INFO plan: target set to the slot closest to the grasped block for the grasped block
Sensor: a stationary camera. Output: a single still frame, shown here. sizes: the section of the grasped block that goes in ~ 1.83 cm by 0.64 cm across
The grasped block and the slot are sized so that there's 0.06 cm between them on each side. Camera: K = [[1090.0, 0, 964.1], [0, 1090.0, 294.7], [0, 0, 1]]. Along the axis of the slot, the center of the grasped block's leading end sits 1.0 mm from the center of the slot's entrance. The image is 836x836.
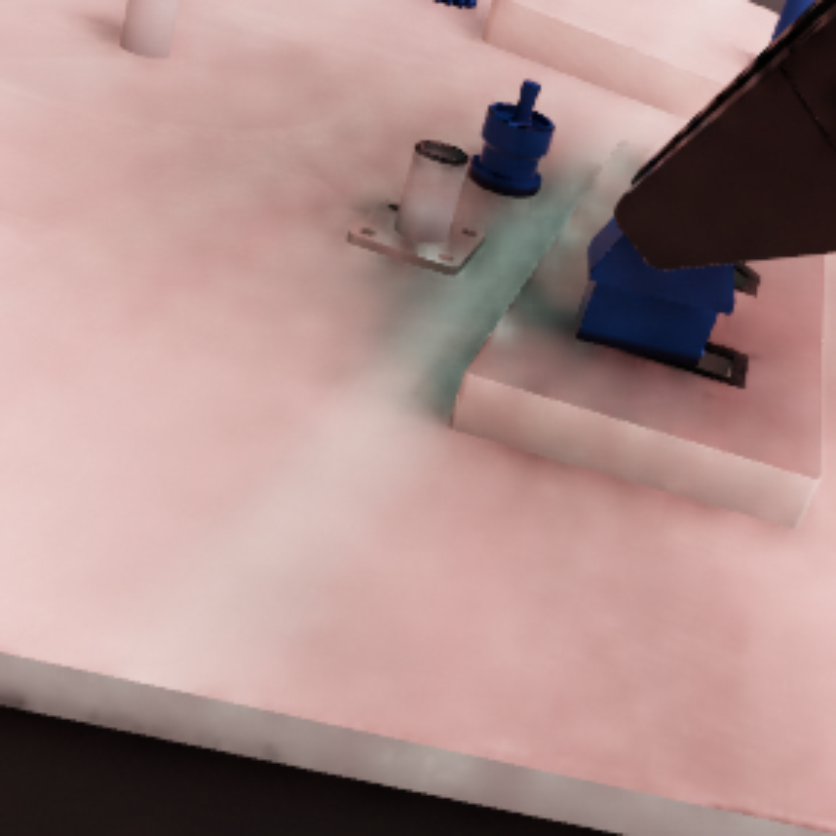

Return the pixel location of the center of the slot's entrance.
[672, 347]
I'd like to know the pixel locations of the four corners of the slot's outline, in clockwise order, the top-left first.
[614, 317], [734, 356], [730, 378], [605, 337]
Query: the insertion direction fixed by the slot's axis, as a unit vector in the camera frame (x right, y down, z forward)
[-0.40, 0.86, 0.32]
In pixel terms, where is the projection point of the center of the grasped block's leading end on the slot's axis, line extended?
[674, 342]
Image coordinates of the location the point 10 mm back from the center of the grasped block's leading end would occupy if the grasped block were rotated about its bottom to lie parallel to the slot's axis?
[657, 285]
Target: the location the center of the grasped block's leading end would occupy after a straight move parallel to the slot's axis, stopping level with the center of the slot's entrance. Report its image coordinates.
[634, 348]
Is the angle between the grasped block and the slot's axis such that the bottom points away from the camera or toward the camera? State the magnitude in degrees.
0°
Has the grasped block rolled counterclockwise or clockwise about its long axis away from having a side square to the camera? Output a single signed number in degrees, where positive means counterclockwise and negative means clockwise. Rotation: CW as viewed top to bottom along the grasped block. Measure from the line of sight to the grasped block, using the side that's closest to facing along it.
13
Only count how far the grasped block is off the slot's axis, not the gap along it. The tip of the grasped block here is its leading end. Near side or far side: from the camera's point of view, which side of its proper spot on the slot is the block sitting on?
Near side
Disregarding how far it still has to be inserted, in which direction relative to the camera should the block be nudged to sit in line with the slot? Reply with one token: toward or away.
away
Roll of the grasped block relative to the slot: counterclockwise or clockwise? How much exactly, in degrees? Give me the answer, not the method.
counterclockwise, 13°
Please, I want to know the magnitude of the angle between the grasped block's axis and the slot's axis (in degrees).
1°
